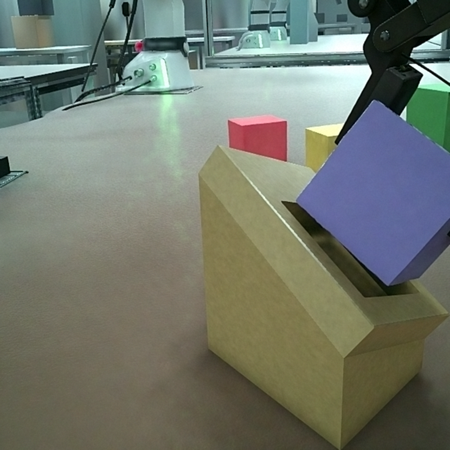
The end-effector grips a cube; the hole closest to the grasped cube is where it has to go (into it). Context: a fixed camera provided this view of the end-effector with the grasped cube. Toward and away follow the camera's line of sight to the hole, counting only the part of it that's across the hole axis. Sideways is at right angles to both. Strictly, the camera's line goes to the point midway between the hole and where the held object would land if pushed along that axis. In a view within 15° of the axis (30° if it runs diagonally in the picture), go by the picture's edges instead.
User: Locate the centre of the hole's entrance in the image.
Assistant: (352,247)
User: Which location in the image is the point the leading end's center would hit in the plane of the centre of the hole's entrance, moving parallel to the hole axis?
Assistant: (352,248)
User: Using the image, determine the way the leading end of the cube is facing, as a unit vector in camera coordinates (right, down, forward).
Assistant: [-0.56, 0.76, 0.33]
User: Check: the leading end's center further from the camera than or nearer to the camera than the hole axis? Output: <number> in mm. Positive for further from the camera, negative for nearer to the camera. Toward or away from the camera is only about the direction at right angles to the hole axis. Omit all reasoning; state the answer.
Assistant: -0.3
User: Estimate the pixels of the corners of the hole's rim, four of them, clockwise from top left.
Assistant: (279,200), (342,210), (421,293), (364,297)
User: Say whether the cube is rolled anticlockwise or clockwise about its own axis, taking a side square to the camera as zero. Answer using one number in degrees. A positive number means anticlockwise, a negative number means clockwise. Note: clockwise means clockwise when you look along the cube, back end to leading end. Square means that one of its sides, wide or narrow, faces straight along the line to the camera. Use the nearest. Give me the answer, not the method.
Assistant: -14
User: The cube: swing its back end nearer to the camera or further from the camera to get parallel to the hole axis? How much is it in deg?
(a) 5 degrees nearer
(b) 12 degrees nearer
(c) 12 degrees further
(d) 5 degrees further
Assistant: a
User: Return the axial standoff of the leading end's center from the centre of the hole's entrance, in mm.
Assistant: 4.8
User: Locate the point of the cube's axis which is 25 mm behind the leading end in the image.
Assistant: (391,203)
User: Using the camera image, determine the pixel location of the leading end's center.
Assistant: (358,241)
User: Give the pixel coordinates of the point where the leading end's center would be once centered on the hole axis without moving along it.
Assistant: (358,240)
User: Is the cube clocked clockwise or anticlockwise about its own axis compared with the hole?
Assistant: Anticlockwise
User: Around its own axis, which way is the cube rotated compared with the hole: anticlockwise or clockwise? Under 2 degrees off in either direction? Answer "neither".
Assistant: Anticlockwise
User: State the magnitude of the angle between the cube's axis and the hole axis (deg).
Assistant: 5
